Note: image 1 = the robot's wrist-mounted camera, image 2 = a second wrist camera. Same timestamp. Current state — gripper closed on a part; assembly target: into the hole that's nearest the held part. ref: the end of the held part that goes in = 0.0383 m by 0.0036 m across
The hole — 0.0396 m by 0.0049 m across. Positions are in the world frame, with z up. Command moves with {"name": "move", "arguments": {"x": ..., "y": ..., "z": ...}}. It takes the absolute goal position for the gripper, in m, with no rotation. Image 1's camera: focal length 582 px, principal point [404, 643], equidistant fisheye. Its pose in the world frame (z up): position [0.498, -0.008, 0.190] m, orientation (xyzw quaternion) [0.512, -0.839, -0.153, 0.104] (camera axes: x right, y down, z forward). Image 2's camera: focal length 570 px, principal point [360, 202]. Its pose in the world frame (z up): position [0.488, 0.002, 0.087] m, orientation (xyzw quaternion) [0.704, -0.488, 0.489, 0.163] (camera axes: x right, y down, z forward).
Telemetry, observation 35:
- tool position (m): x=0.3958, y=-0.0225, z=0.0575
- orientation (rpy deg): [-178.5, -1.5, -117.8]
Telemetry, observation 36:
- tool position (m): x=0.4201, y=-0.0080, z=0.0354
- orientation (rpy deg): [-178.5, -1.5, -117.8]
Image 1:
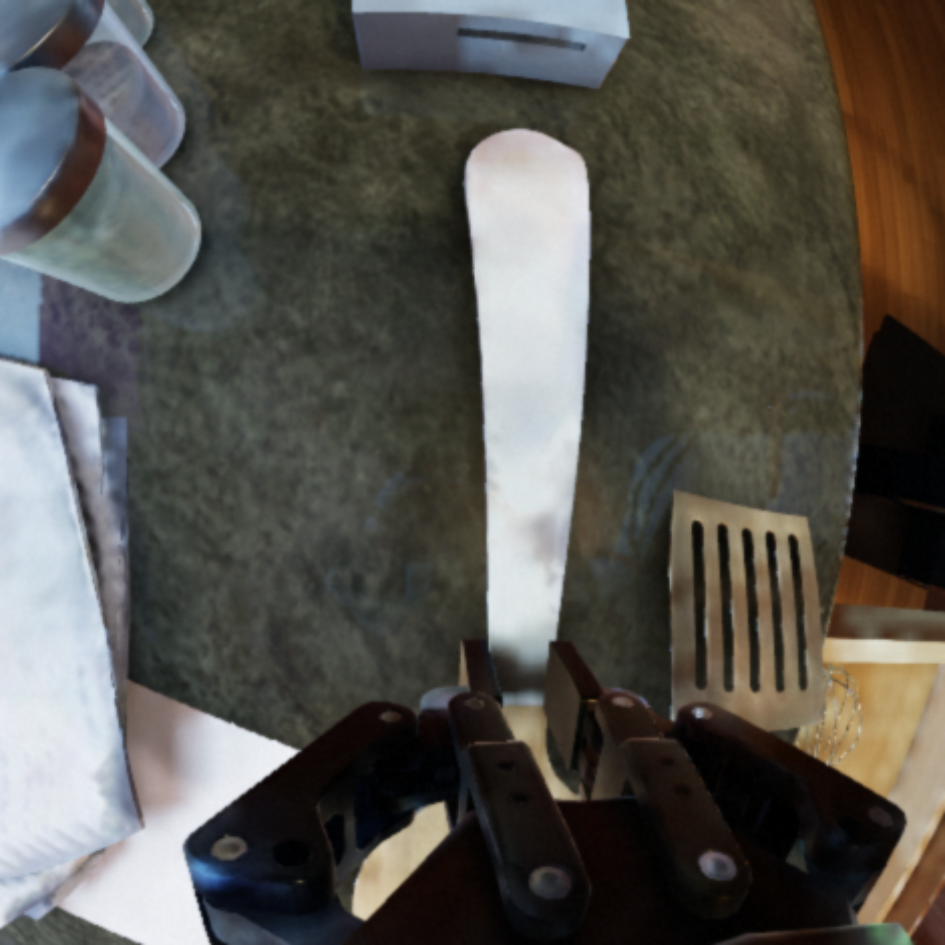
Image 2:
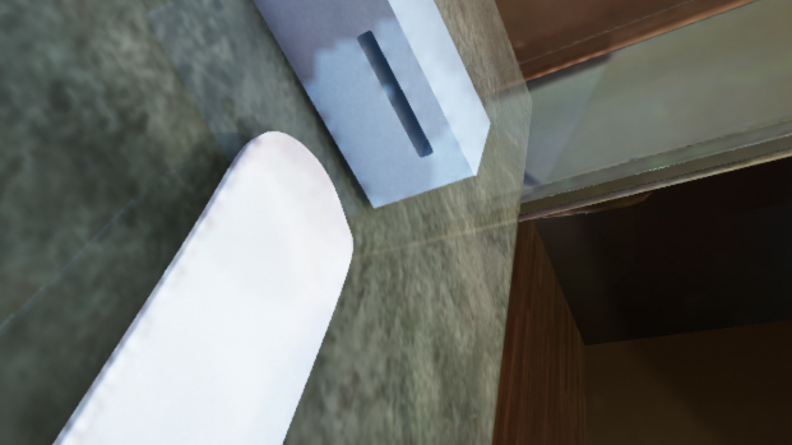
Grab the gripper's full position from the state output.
x=0.4201, y=-0.0080, z=0.0354
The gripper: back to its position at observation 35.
{"name": "move", "arguments": {"x": 0.3958, "y": -0.0225, "z": 0.0575}}
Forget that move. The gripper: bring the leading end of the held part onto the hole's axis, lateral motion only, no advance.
{"name": "move", "arguments": {"x": 0.4218, "y": -0.0049, "z": 0.0508}}
